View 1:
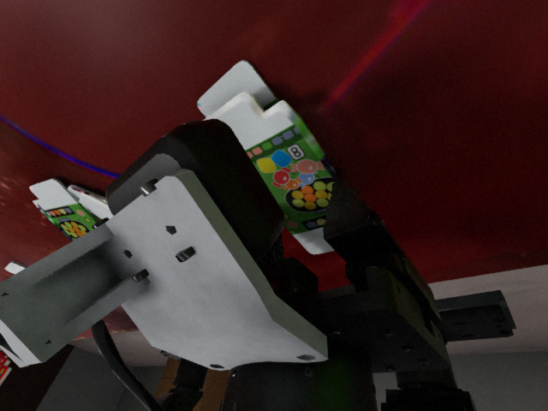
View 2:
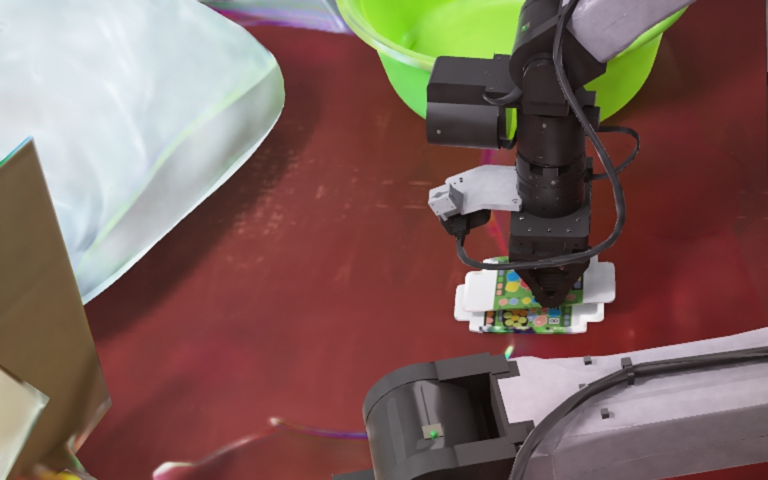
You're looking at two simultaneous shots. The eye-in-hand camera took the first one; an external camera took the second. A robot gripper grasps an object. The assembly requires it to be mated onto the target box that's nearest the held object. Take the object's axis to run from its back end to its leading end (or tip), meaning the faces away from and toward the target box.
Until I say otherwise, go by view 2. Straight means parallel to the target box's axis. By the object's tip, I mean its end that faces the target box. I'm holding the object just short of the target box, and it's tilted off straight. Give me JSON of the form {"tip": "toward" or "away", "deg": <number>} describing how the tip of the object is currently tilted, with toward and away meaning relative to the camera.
{"tip": "away", "deg": 5.5}

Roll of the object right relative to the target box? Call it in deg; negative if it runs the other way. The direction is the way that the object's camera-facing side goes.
0.6

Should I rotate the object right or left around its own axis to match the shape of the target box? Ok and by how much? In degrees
left, 0.6 degrees

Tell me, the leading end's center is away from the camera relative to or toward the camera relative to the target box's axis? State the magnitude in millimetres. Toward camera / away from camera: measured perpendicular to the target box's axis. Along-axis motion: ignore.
away, 11 mm

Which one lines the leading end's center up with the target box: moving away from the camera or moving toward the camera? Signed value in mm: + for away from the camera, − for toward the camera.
-11

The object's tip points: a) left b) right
b
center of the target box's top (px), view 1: (276, 165)
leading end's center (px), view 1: (295, 186)
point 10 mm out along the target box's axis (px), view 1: (275, 174)
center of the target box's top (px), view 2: (528, 307)
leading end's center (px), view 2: (538, 281)
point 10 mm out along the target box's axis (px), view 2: (528, 299)
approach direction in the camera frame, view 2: [0.10, 0.74, 0.67]
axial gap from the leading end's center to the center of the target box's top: 21 mm
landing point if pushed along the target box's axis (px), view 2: (539, 298)
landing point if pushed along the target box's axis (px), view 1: (297, 167)
